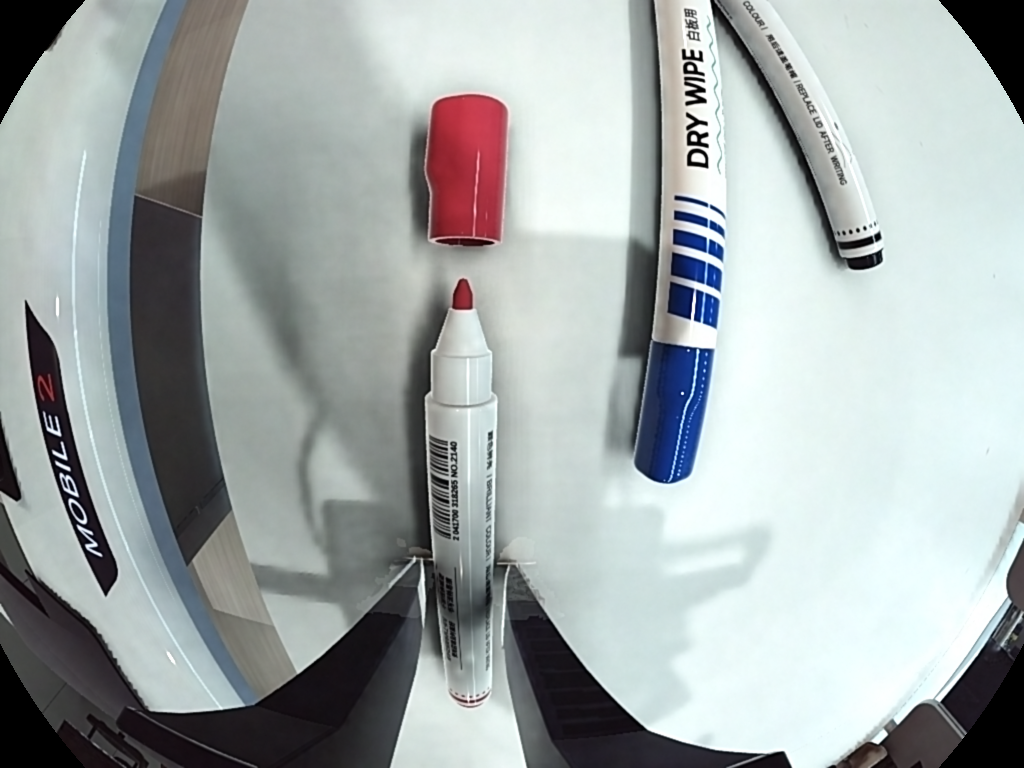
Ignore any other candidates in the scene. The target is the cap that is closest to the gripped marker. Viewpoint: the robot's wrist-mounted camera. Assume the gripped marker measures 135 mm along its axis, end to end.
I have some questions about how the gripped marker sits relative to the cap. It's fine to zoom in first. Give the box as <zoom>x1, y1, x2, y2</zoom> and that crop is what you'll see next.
<zoom>340, 190, 590, 440</zoom>
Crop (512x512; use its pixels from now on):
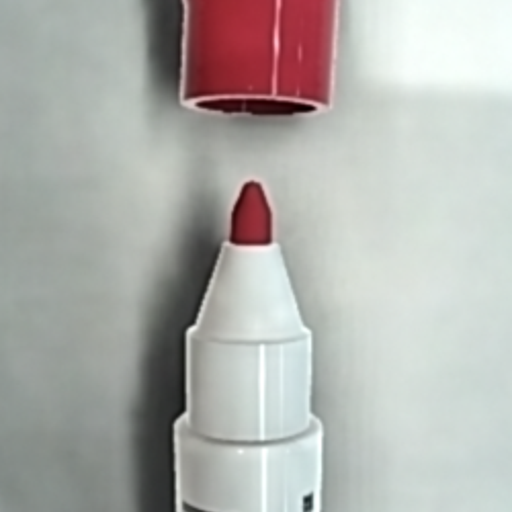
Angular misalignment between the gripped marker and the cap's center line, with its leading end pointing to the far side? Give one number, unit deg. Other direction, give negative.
-3
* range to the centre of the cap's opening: 8.2 cm
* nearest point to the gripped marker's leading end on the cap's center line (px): [252, 182]
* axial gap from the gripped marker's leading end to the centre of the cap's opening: 7.7 mm
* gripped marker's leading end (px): [252, 180]
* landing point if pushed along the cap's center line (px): [256, 99]
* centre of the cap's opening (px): [256, 106]
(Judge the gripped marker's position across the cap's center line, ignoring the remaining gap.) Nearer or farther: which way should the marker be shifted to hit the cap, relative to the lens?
Farther
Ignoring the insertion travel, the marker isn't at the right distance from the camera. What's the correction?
Move it farther from the camera.
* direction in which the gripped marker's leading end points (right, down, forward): [0.04, -0.96, -0.27]
